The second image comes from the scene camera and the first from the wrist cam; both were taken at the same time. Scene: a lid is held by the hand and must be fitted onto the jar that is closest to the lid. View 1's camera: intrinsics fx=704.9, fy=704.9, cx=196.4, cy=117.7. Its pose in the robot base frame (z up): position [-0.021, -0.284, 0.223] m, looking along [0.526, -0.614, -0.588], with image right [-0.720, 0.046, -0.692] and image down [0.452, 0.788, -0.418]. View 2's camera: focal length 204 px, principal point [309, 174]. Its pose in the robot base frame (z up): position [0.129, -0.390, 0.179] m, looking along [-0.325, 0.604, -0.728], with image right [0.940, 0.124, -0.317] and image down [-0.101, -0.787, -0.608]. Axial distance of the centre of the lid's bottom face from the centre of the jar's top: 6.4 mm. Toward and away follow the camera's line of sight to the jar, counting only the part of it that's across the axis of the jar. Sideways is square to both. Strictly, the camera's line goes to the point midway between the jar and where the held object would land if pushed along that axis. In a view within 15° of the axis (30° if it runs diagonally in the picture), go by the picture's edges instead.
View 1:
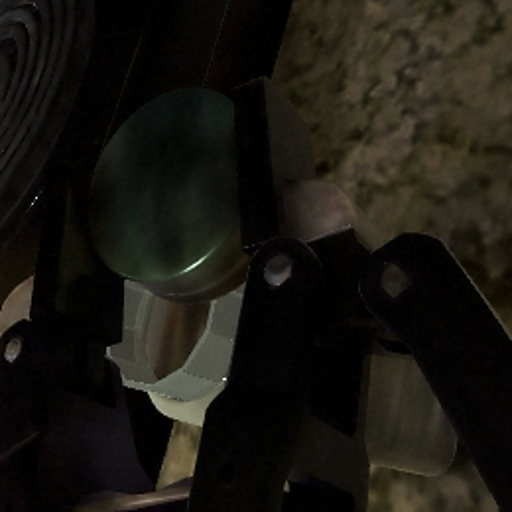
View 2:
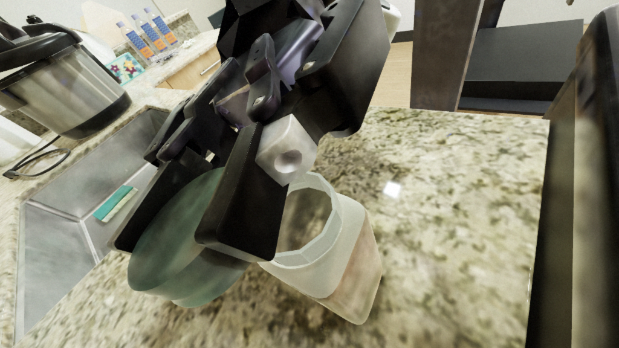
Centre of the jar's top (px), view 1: [157, 304]
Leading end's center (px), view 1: [203, 204]
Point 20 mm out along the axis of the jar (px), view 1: [91, 280]
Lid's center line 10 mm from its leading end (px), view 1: [178, 189]
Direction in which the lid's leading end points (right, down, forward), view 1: [0.54, 0.43, 0.72]
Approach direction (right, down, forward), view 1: [0.69, 0.42, 0.59]
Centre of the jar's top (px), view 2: [288, 207]
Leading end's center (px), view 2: [221, 237]
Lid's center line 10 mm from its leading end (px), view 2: [199, 224]
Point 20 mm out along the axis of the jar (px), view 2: [265, 178]
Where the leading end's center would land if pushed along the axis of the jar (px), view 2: [231, 243]
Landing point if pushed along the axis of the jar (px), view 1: [221, 214]

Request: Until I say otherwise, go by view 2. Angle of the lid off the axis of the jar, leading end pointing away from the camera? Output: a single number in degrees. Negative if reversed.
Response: -11.6

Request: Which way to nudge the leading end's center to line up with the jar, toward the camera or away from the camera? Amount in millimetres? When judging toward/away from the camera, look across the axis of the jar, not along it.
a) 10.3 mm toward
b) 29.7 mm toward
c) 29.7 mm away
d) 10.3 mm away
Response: a

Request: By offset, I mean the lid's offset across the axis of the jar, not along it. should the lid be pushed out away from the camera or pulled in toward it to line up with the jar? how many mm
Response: pulled in toward the camera, 10.3 mm

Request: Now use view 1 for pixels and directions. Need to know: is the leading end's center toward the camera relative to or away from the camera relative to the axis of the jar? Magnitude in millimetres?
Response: Toward, 9.0 mm

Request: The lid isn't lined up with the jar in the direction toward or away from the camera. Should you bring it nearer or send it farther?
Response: Farther
